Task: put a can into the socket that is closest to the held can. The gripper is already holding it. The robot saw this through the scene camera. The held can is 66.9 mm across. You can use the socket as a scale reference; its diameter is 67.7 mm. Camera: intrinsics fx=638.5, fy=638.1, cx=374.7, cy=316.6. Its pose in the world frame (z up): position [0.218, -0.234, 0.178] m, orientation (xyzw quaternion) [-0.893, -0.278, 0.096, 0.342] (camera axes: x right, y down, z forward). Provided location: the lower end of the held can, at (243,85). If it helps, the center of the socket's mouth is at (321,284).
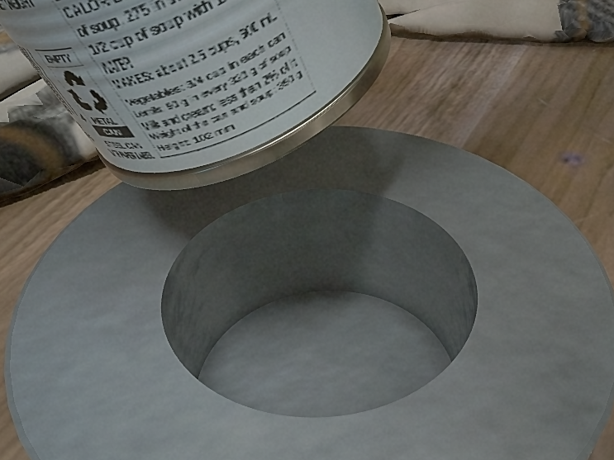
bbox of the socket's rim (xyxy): [160, 189, 477, 417]
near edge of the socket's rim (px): (341,415)
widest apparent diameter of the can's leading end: 314 px
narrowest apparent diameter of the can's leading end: 142 px
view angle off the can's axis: 66°
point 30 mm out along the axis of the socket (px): (314,169)
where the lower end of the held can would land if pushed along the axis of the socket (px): (258,193)
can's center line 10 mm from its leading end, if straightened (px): (236,39)
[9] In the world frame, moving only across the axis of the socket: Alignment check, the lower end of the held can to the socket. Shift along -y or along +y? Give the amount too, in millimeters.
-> 16.3 mm -y
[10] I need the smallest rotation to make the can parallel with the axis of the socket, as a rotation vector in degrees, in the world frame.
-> [-12, 15, 0]
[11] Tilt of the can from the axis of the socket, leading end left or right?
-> right
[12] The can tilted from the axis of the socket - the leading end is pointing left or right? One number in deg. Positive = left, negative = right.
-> -19
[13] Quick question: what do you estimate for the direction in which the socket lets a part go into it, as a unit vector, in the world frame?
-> [0.00, 0.00, -1.00]
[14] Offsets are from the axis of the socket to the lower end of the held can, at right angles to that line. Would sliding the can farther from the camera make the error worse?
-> Yes
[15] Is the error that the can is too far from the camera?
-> Yes
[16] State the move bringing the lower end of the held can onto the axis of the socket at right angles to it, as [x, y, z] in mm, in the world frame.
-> [32.1, -16.3, 0.0]
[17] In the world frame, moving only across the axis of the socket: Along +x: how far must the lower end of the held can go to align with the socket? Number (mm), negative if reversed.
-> 32.1
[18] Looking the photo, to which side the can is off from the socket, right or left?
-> Left
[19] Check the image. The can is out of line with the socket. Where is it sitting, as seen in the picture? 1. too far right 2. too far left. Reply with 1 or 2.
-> 2
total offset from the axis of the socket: 36.0 mm
